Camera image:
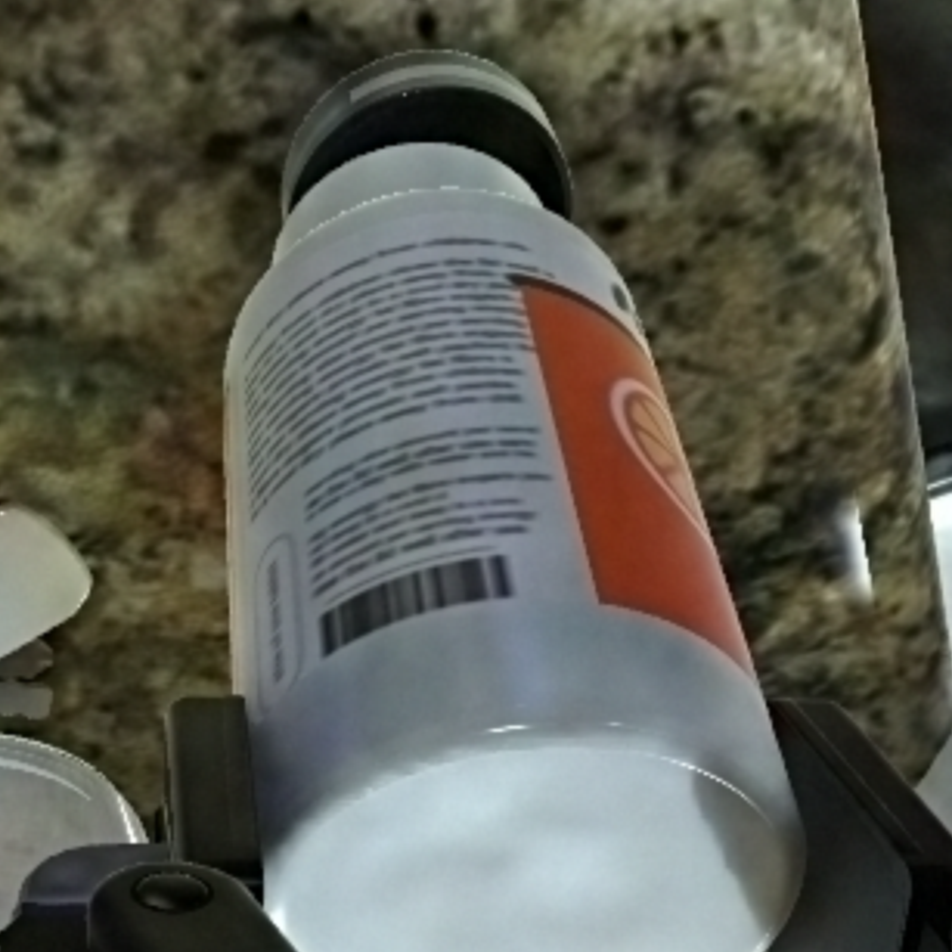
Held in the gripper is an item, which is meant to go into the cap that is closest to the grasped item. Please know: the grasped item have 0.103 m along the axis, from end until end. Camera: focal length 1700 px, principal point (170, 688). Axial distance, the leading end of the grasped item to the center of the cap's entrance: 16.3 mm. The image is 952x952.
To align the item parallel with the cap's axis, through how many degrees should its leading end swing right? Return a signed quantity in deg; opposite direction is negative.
-2.2

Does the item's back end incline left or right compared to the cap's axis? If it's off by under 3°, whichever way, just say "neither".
neither

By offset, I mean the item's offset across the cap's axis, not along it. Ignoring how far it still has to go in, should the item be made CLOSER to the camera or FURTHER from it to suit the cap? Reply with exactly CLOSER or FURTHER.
FURTHER

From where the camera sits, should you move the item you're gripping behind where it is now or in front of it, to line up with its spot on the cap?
Behind

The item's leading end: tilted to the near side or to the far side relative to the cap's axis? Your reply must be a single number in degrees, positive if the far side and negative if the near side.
-4.0

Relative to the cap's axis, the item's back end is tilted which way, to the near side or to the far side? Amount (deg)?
4.0° to the far side

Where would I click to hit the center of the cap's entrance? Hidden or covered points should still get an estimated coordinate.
(429, 227)

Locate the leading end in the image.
(411, 272)

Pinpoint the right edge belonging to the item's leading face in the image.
(551, 233)

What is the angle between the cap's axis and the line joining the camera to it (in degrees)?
28.1

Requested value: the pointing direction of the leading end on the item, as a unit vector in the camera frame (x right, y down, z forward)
[0.00, -0.72, 0.69]

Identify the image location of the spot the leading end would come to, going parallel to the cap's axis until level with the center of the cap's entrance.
(397, 214)
